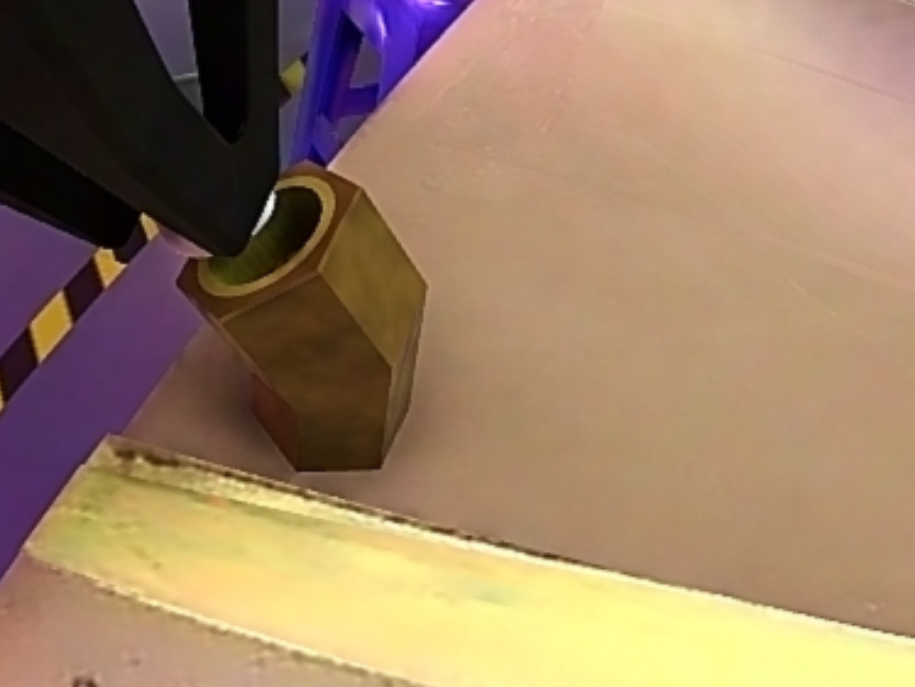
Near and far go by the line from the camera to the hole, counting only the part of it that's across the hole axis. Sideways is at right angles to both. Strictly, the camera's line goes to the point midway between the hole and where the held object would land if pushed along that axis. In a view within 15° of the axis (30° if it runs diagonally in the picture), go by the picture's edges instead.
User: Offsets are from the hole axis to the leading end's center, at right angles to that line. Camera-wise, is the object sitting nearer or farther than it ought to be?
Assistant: farther
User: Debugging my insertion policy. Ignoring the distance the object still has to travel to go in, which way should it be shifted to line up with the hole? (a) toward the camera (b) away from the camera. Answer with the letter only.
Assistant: a
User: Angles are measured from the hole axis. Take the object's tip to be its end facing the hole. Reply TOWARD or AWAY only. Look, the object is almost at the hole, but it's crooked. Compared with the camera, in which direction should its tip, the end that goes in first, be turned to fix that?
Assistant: TOWARD
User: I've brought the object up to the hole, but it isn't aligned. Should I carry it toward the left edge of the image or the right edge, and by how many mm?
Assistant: The right edge, 3 mm
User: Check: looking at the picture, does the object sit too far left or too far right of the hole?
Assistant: Too far left
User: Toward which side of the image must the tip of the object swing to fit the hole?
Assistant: Right
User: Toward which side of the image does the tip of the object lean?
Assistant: Left
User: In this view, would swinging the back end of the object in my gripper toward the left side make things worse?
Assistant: No
